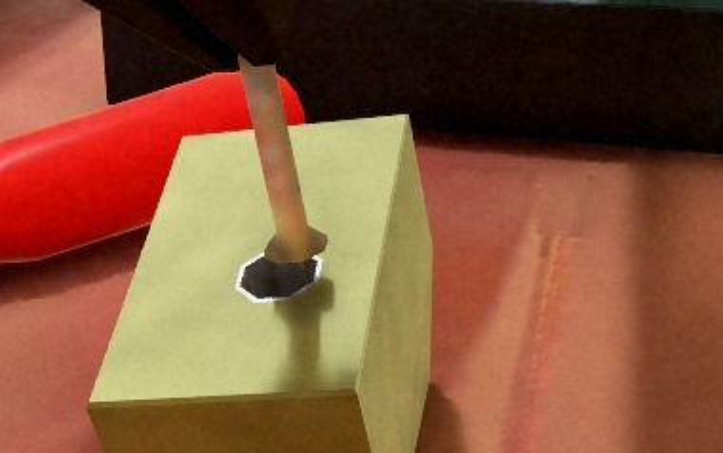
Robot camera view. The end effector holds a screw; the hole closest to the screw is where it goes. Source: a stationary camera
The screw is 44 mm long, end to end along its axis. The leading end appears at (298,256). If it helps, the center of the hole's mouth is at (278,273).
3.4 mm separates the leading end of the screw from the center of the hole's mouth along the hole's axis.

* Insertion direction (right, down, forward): [0.22, 0.71, 0.67]

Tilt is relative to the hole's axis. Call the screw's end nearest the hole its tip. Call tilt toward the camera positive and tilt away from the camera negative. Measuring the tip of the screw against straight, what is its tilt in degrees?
+13°

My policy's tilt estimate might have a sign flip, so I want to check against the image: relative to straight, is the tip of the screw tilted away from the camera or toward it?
The tip is tilted toward the camera.

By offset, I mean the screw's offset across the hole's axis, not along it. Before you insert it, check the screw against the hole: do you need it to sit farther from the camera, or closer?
Farther

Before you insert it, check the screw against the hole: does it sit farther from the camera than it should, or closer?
Closer
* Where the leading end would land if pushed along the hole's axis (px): (303,278)
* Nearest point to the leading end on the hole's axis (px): (273,252)
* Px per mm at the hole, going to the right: 8.1

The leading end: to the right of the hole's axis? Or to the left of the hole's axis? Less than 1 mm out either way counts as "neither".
Right

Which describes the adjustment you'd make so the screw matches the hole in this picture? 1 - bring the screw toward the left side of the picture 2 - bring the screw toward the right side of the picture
1

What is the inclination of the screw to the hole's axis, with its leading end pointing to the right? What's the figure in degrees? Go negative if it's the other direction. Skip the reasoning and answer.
-2

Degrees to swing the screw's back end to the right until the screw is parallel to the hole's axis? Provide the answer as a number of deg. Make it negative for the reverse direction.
-2
